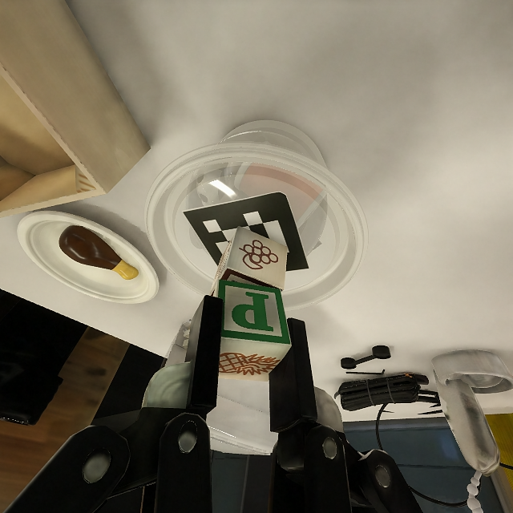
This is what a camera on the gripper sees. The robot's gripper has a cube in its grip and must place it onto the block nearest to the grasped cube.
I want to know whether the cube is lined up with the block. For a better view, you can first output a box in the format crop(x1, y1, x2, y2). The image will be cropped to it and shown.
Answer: crop(170, 230, 340, 400)
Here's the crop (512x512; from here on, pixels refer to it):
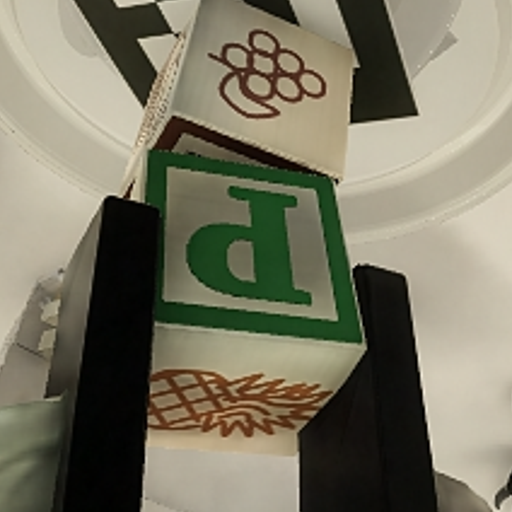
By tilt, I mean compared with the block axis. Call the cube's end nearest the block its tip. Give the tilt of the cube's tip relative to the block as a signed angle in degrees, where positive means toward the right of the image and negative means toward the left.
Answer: -11°
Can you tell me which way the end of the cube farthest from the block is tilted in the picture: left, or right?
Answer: Right
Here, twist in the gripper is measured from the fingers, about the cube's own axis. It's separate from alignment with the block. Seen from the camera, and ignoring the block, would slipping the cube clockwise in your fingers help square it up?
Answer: Yes
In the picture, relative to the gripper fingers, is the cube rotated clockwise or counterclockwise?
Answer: It's rotated counterclockwise.
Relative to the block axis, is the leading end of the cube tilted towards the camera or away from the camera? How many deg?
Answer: 10° away
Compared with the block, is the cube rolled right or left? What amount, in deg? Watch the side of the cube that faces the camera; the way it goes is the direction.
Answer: 8° left
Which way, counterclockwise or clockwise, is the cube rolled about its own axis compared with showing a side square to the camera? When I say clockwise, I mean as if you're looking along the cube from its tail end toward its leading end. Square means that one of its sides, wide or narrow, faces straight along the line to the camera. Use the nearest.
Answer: Clockwise
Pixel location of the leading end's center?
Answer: (217, 223)
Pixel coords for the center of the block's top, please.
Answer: (223, 193)
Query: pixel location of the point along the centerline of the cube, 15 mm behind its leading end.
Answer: (220, 304)
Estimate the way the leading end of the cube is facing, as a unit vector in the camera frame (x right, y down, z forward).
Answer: [-0.07, -0.63, 0.77]
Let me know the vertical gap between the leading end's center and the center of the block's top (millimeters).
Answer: 5.6
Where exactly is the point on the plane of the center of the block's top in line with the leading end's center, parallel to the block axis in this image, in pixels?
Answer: (223, 194)
